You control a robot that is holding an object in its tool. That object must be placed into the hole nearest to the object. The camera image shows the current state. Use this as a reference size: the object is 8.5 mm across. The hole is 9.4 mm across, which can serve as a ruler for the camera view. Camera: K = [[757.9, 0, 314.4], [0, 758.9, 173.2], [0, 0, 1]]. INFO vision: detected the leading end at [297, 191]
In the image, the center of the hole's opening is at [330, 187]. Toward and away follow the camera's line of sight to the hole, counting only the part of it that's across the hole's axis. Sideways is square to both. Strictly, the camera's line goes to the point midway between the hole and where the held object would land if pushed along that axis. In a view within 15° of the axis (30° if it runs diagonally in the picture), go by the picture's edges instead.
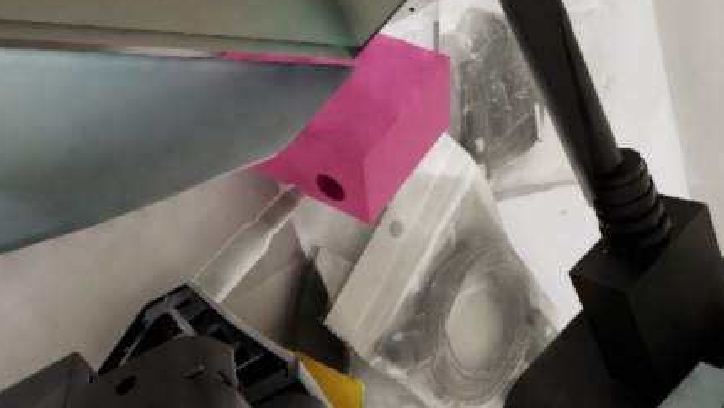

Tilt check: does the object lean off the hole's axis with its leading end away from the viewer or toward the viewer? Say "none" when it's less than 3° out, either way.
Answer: none
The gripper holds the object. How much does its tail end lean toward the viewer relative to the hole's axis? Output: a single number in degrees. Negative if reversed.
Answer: 1
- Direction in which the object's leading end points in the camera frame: [0.58, -0.64, 0.50]
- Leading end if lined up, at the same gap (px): [324, 194]
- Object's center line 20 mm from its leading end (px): [250, 242]
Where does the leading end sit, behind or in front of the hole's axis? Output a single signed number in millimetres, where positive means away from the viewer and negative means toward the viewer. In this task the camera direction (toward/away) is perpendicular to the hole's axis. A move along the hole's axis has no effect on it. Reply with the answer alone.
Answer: 9
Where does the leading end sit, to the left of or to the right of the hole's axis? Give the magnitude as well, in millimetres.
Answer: 6 mm left
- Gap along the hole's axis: 3 mm
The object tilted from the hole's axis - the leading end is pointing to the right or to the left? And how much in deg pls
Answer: 1° right
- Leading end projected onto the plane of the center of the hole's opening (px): [303, 185]
